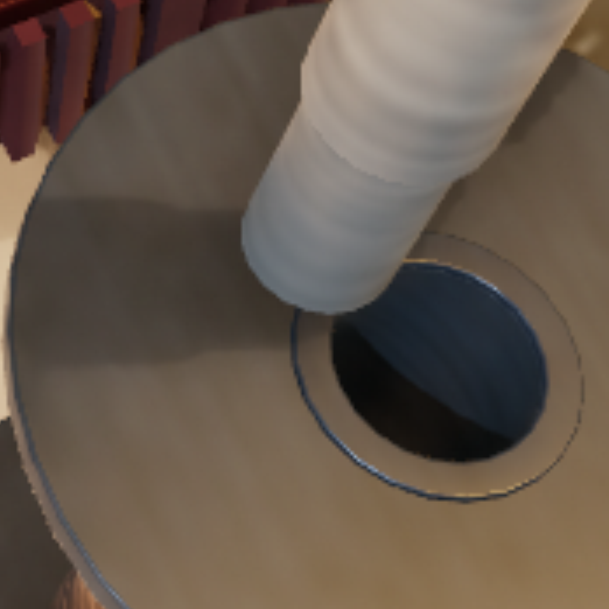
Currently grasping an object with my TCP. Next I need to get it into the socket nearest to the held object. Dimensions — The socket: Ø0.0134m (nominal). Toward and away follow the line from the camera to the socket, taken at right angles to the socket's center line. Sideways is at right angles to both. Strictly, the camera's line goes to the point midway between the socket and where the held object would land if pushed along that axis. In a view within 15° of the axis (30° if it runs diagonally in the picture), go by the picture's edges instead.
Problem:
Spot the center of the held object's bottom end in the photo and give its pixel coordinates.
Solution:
[314, 250]
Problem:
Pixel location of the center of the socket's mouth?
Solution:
[438, 360]
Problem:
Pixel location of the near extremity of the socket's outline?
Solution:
[388, 439]
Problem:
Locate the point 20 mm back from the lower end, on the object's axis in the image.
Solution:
[407, 87]
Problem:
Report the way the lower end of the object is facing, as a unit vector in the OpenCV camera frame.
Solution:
[-0.08, 0.55, 0.83]
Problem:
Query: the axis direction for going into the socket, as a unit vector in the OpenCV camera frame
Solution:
[-0.09, 0.54, 0.84]
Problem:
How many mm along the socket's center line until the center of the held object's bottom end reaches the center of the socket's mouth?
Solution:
2.9 mm
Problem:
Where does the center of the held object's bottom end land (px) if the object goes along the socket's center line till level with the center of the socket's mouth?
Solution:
[301, 271]
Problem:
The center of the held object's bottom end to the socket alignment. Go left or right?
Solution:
Right
